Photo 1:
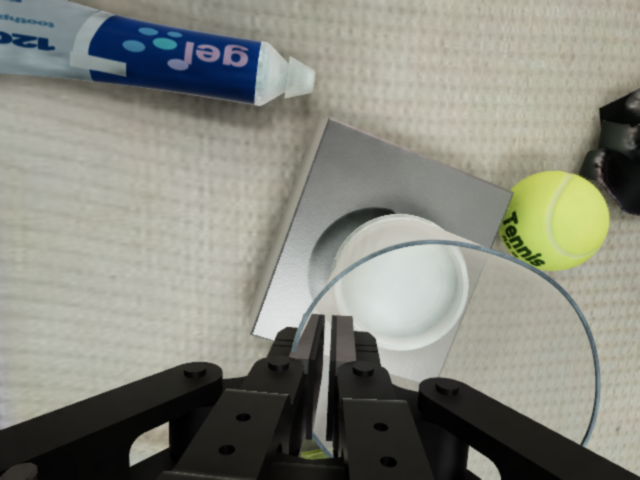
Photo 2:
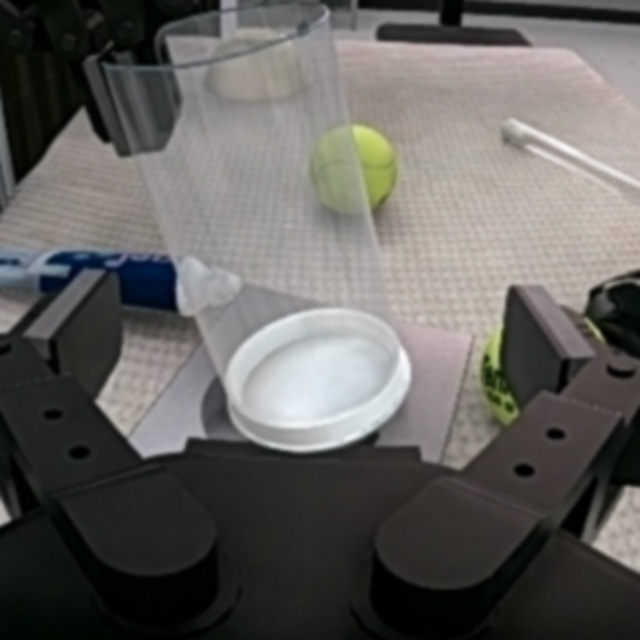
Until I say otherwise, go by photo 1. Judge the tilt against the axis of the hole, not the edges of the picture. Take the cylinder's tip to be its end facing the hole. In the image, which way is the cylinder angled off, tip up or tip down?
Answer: Tip down

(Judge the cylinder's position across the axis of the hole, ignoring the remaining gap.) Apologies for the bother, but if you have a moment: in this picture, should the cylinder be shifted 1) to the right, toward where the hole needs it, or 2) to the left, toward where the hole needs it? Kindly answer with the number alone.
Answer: 2

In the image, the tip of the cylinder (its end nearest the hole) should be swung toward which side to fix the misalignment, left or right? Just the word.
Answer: left

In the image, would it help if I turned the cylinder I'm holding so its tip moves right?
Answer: No

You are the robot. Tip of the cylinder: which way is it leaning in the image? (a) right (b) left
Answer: a

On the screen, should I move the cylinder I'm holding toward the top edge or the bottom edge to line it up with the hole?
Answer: top
